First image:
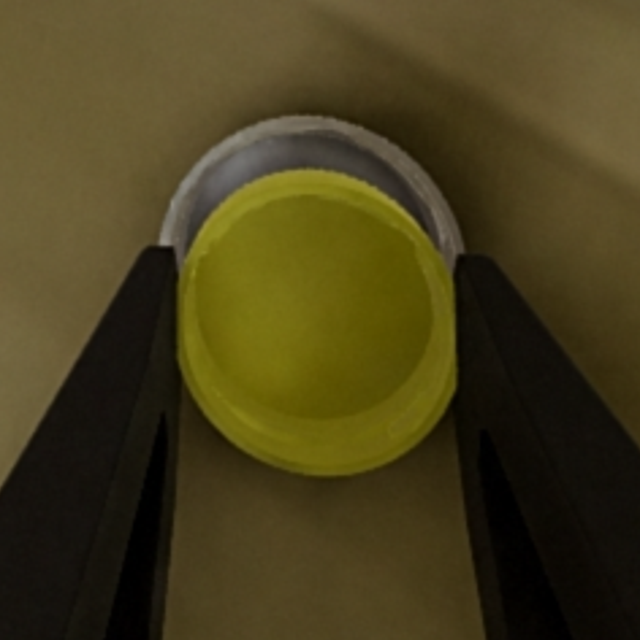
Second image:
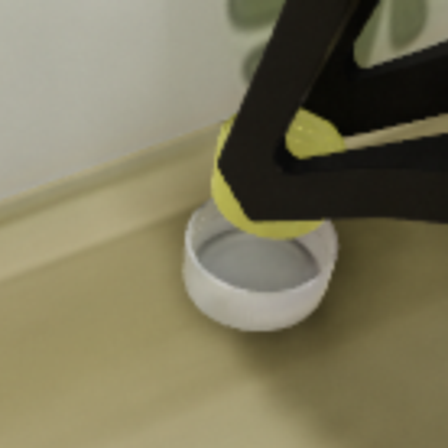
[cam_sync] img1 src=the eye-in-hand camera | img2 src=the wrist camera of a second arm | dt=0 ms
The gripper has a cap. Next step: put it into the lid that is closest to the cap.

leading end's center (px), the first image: (311, 295)
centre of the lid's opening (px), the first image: (308, 271)
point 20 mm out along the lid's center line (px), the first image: (315, 314)
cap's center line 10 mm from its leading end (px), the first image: (314, 325)
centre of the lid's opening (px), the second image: (261, 238)
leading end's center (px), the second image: (271, 195)
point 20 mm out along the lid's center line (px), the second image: (278, 154)
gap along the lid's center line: 11.0 mm
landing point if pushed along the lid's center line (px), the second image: (262, 239)
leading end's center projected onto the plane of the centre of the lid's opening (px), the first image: (308, 274)
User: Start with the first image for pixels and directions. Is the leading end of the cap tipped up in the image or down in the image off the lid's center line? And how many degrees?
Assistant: 4° up
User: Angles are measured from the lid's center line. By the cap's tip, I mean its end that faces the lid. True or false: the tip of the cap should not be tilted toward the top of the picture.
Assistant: True
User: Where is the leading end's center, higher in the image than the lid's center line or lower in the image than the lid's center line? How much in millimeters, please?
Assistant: 0.3 mm lower
